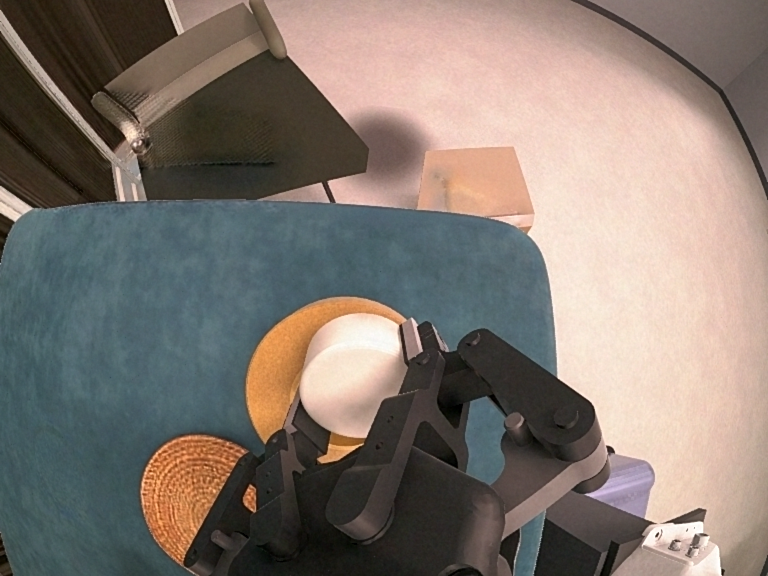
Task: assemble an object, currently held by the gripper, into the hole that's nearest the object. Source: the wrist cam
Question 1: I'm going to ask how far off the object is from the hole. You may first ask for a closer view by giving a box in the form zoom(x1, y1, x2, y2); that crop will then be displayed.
zoom(220, 150, 600, 530)
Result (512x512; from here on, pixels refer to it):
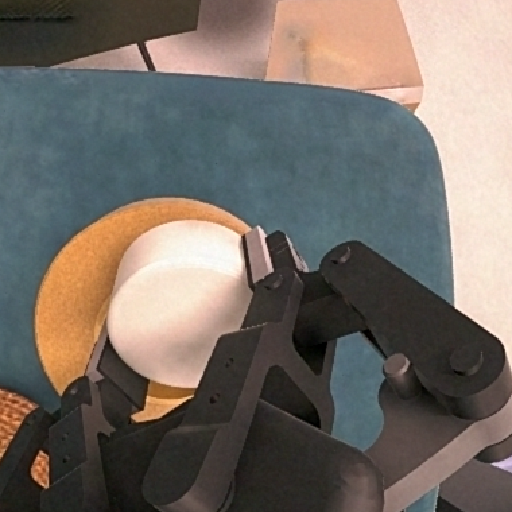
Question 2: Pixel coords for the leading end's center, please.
[190, 286]
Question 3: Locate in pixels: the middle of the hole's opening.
[166, 342]
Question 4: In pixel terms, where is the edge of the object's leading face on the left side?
[116, 278]
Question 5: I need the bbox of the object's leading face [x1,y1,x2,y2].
[117, 219, 264, 341]
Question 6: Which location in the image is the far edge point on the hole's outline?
[159, 398]
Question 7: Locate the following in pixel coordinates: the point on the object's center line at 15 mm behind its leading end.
[191, 310]
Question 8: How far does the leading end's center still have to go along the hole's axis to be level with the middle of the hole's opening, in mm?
14.6 mm
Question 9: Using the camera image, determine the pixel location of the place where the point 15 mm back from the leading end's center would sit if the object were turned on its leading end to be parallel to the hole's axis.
[190, 298]
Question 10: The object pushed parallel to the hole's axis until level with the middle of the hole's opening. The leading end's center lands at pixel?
[191, 275]
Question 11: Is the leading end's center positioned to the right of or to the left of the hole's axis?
right
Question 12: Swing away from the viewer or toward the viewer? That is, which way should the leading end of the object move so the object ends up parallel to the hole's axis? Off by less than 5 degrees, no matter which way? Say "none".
away
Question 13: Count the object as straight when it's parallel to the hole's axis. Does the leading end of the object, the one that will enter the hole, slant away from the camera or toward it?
toward
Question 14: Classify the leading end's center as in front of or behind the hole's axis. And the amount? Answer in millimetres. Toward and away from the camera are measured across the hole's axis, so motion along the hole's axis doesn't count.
30.5 mm in front
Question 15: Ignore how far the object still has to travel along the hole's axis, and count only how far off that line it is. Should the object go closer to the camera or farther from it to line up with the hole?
Farther
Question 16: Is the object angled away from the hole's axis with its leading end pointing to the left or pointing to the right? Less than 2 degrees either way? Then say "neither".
left
